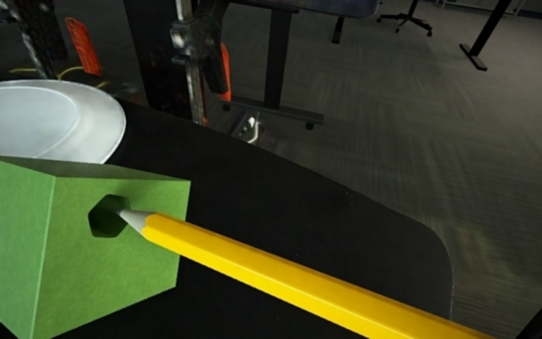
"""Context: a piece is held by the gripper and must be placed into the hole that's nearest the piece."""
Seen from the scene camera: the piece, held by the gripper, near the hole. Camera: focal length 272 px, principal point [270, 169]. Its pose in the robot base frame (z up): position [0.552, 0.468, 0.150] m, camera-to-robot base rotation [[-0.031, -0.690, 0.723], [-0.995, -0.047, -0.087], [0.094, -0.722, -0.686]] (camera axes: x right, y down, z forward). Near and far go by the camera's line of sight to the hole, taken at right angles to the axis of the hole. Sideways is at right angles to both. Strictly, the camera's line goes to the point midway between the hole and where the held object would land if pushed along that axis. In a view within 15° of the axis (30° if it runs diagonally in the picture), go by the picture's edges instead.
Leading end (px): [118, 210]
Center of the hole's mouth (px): [111, 216]
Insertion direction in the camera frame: [-0.88, -0.13, 0.46]
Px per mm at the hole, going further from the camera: 3.0
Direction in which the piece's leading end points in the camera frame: [-0.89, -0.21, 0.40]
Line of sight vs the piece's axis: 41.1°
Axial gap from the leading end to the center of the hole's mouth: 4.0 mm
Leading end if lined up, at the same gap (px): [120, 219]
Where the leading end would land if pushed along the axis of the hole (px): [109, 208]
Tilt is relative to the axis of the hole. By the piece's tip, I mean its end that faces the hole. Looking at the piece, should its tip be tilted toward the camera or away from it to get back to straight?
away
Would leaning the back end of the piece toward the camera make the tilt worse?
No
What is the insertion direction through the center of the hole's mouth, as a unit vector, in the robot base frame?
[0.45, 0.84, -0.30]
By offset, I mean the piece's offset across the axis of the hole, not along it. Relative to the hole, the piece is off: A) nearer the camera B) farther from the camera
A
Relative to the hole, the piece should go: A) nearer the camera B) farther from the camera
B
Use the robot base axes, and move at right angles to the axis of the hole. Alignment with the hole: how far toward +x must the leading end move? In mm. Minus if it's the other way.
-1.2
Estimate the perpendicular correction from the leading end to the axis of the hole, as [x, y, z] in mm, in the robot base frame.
[-1.2, -0.2, -2.4]
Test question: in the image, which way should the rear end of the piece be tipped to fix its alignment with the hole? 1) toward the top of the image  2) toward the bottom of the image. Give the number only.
1
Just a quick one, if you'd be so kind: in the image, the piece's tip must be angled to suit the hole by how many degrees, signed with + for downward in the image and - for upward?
+2.7°
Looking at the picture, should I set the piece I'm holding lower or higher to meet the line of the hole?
lower
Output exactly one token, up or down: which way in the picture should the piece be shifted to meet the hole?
down
